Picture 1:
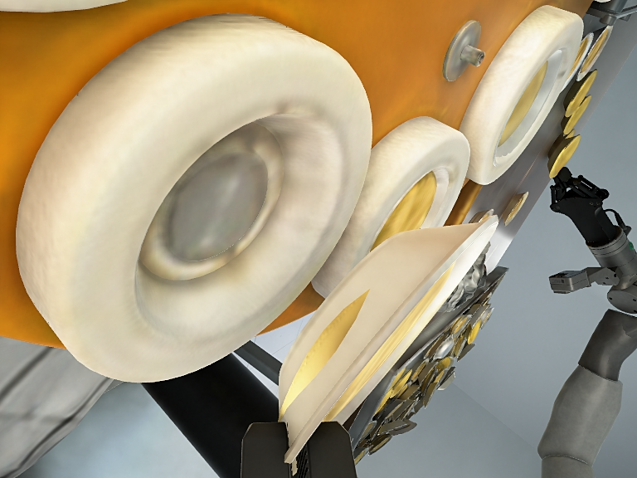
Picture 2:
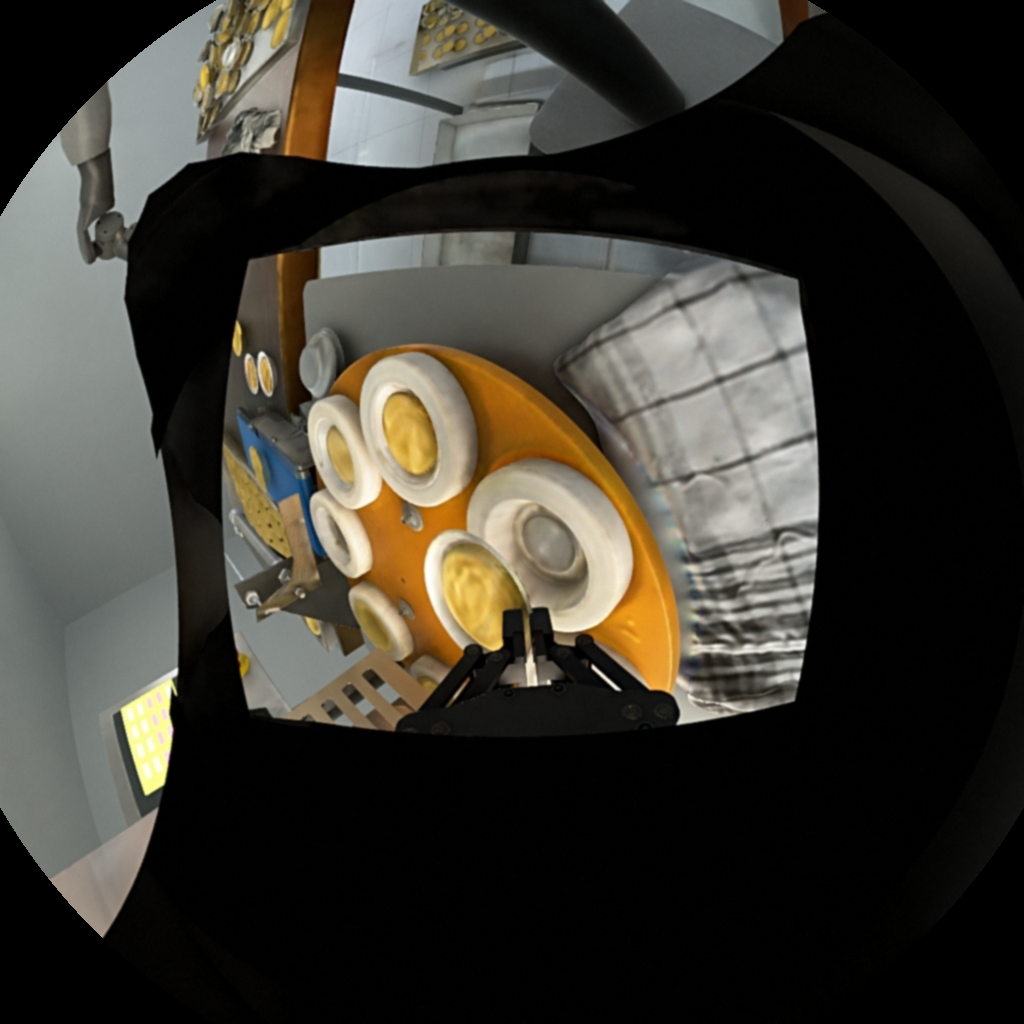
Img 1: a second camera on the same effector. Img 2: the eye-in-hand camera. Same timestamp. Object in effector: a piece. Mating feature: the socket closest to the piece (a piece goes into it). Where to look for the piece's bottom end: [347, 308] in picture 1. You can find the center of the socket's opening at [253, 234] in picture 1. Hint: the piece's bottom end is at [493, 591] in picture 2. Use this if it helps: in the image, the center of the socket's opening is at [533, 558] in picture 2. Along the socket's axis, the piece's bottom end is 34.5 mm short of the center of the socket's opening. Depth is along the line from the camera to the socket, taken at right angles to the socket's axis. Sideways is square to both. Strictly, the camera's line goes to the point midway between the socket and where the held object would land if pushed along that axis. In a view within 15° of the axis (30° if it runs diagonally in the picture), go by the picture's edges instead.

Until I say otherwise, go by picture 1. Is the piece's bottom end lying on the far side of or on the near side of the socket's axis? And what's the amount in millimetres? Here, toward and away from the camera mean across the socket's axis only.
near side, 0.9 mm
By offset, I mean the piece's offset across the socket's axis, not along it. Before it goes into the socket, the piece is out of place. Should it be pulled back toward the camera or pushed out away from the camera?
Pushed out
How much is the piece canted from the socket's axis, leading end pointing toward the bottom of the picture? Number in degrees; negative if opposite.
-2
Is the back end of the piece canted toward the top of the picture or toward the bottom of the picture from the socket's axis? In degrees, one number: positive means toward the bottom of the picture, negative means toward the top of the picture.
2
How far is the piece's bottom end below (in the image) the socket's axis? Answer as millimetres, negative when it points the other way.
-0.1
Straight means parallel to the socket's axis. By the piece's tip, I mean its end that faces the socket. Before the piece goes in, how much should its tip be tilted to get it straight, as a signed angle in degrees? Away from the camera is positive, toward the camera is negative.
+6°
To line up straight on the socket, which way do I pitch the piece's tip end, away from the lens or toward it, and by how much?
Away from the lens, 6°
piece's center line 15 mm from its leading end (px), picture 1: [396, 350]
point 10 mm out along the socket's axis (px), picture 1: [278, 254]
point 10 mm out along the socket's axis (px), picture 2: [522, 567]
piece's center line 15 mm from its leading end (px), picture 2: [472, 604]
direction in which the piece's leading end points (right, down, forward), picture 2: [0.65, -0.29, 0.70]
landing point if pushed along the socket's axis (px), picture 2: [534, 559]
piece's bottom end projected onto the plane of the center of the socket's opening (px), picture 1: [252, 232]
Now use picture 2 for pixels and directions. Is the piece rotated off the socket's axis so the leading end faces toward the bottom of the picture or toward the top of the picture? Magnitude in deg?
down, 5 deg
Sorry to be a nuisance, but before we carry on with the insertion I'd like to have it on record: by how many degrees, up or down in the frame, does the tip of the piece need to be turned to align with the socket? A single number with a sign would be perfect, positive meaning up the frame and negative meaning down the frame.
+5°
